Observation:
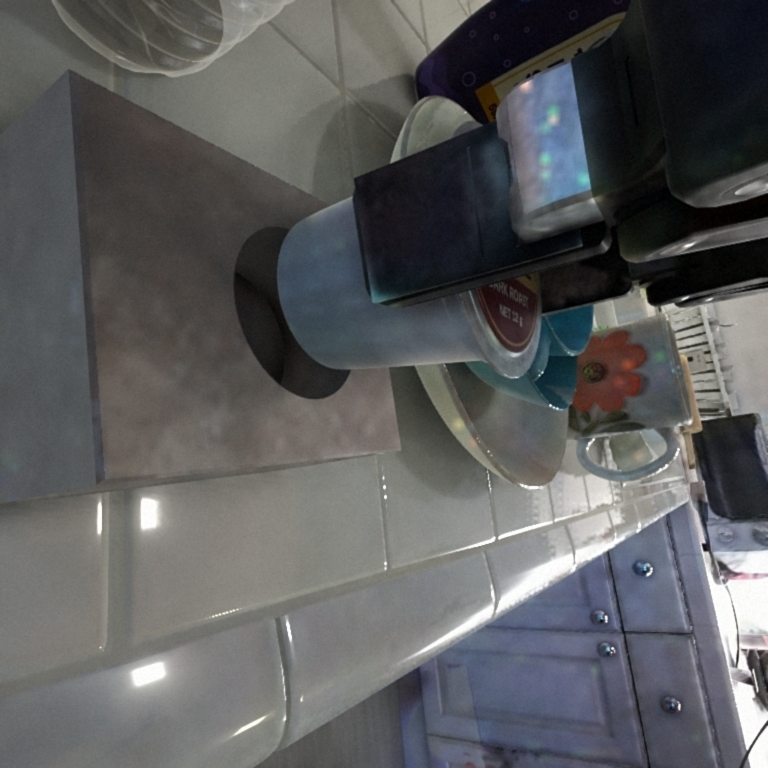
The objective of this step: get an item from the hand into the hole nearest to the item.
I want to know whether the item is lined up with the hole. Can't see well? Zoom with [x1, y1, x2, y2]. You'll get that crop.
[130, 130, 530, 530]
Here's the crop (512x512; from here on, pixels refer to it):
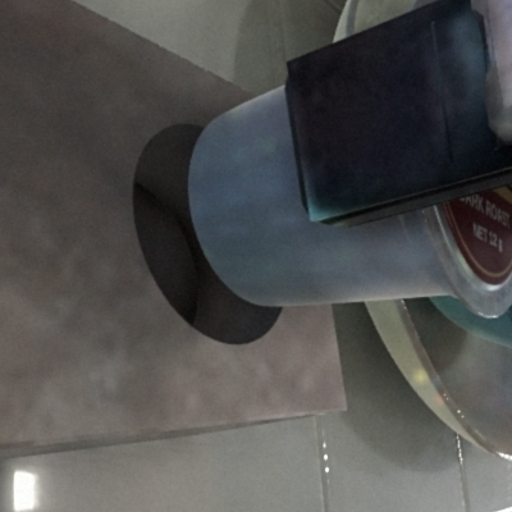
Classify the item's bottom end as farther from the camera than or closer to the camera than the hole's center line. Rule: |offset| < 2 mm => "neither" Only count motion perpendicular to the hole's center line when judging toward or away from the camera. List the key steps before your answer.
Leading end at (253, 211), hole at (220, 234)
Gap along the axis ≈ 2.1 mm
Pushed straight in, it lands at (244, 214)
Its miss has a component of 29.7 px farther from the camera
Scale that way ≈ 3.14 px/mm
Offset = 29.7 / 3.14 = 9.5 mm
=> Farther
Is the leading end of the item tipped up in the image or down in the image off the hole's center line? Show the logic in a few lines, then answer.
Leading end at (253, 211)
10 mm back along its center line: (295, 201)
If it were straight, that would be at (294, 195)
The difference has a component of 5.2 px down in the image
At about 5.49 px/mm, that's 5.2 / 5.49 = 0.9 mm
Its rear end leans asin(0.9 / 10) = 5° that way, so its leading end points up in the image
=> Up
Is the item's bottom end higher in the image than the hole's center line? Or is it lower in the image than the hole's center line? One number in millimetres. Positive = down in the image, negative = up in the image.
-1.9
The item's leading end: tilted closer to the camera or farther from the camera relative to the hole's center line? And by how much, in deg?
Farther, 3 degrees
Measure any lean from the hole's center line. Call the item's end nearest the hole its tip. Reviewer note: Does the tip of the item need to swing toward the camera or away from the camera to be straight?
The tip needs to swing 3° toward the camera.
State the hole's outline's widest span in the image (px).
231 px
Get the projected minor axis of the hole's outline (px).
140 px
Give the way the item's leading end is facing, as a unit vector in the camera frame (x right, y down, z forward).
[-0.83, 0.10, 0.54]
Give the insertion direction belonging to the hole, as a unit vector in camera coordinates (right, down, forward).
[-0.83, 0.20, 0.52]
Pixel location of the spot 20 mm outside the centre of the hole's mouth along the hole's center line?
(309, 201)
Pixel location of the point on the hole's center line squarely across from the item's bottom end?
(229, 230)
